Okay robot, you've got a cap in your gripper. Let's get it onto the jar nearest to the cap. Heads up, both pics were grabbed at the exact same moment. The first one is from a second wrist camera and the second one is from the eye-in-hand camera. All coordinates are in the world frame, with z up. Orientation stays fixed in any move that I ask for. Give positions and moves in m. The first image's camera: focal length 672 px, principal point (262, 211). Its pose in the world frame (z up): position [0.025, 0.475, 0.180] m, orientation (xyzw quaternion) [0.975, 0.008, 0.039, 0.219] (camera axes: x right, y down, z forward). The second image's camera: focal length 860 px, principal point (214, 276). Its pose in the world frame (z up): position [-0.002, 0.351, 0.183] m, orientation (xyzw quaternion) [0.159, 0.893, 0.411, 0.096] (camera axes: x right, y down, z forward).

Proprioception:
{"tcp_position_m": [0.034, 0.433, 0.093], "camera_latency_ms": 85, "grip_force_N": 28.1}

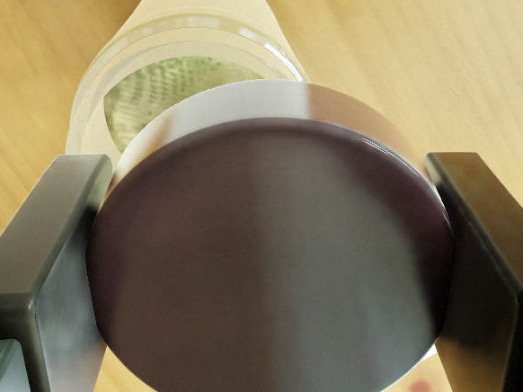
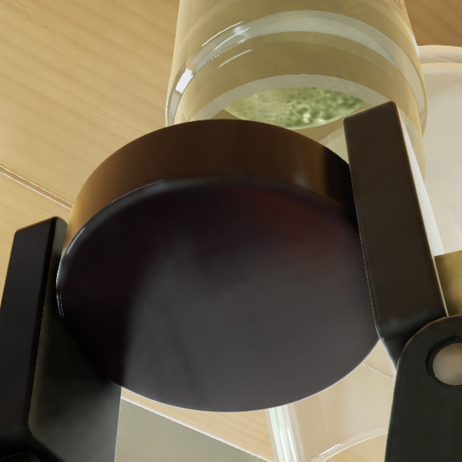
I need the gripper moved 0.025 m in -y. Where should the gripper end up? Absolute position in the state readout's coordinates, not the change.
[0.034, 0.408, 0.093]
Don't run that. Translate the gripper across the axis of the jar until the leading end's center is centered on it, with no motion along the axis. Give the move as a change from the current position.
[-0.010, 0.004, 0.000]
